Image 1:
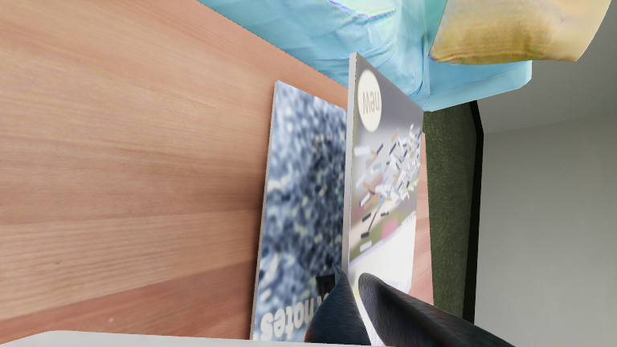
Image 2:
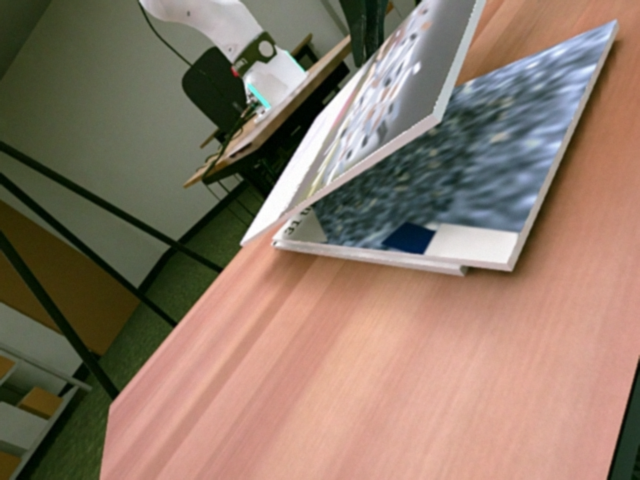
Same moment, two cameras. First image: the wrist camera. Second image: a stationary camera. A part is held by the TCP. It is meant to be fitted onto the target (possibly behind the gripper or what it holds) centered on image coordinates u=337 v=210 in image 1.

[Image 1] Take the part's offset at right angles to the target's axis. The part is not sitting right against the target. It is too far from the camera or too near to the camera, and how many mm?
Too far from the camera, by 19.7 mm.
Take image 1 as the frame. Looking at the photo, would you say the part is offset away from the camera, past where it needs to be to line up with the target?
Yes
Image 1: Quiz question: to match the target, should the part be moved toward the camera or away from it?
Toward it
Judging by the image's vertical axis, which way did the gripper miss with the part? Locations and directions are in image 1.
Down
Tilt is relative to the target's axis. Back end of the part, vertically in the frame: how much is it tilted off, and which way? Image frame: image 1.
7°, down
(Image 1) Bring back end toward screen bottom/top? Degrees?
Toward screen top, 7°
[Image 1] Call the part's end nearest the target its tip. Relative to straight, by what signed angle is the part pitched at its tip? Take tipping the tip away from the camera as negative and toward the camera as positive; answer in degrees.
+9°
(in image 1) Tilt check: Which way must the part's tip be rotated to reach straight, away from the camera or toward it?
The tip must be rotated 9° away from the camera.
